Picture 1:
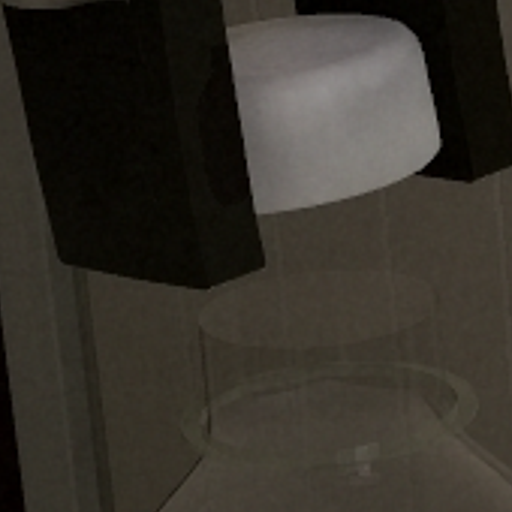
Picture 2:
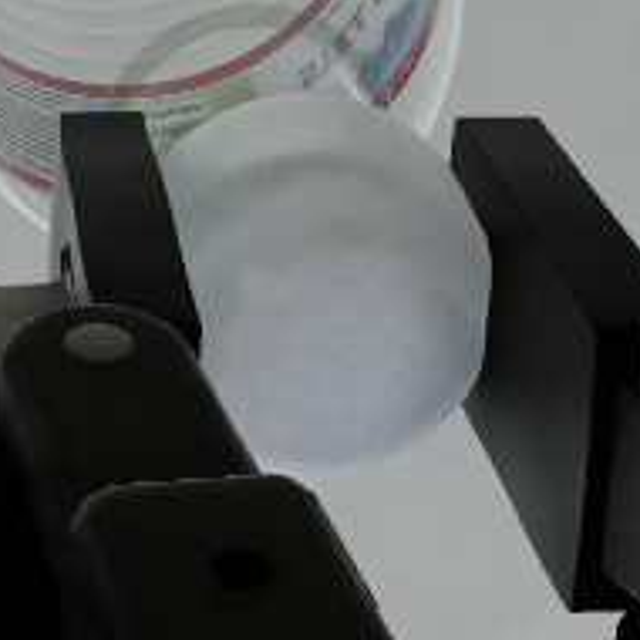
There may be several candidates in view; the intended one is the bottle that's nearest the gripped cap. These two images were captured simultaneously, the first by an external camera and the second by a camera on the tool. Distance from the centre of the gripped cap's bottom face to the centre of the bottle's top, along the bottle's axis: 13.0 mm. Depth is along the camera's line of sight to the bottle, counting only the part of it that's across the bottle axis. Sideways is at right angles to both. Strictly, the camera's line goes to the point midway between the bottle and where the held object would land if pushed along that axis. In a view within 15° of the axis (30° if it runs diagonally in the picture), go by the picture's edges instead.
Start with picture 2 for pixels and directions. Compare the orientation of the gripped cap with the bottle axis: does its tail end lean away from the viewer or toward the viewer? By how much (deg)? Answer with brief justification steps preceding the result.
If it were straight, the gripped cap would be seen about 32° from end-on
It's seen about 27° from end-on
Its tail end leans 32 - 27 = 5° toward the viewer, so its leading end points away from the viewer
=> Toward, 5°

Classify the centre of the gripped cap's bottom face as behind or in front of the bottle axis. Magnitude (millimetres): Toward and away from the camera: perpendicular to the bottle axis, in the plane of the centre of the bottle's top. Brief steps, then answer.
Picture 2: leading end at (296, 255), bottle at (267, 199)
Picture 1: leading end at (288, 171), bottle at (319, 308)
Let g be the gap along the axis, d the offset away from picture 2's camera, and s the offset to the right in picture 2
s ≈ 0.5 mm
In picture 2 it looks 4.9 mm out along the axis: 0.51 g + 0.86 d = 4.9
In picture 1 it looks 12.8 mm out along the axis: 0.95 g - 0.14 d + 0.28 s = 12.8
Solving: g = 13.0 mm, d = -2.0 mm
=> In front, 2.0 mm
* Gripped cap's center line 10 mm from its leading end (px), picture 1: (269, 67)
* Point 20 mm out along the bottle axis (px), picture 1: (298, 101)
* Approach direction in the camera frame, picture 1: [0.05, 0.94, 0.35]
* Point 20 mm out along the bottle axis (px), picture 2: (317, 322)
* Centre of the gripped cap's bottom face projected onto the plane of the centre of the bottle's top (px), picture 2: (265, 179)
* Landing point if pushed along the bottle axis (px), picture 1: (302, 305)
